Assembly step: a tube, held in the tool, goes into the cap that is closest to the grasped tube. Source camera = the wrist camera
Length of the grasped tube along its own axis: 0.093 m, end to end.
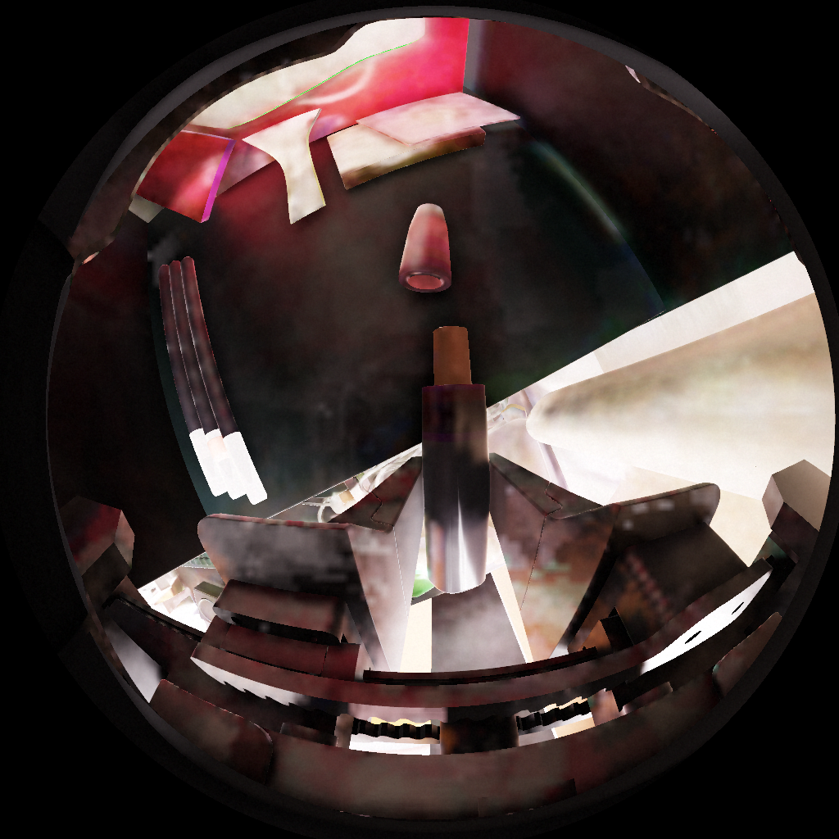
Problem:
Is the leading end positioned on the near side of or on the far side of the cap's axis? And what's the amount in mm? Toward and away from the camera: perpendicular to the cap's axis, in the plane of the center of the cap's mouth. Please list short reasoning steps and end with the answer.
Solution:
Leading end at (450, 329), cap at (424, 282)
Gap along the axis ≈ 18.0 mm
Pushed straight in, it lands at (452, 282)
Its miss has a component of 1.6 px to the near side
Scale that way ≈ 1.24 px/mm
Offset = 1.6 / 1.24 = 1.3 mm
Answer: near side, 1.3 mm
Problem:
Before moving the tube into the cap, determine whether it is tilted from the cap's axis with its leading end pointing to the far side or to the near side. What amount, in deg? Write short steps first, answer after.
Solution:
If it were straight, the tube would be seen about 72° from end-on
It's seen about 77° from end-on
Its tail end leans 77 - 72 = 5° to the far side, so its leading end points to the near side
Answer: near side, 5°
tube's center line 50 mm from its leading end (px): (456, 475)
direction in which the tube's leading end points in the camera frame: [-0.05, -1.00, -0.07]
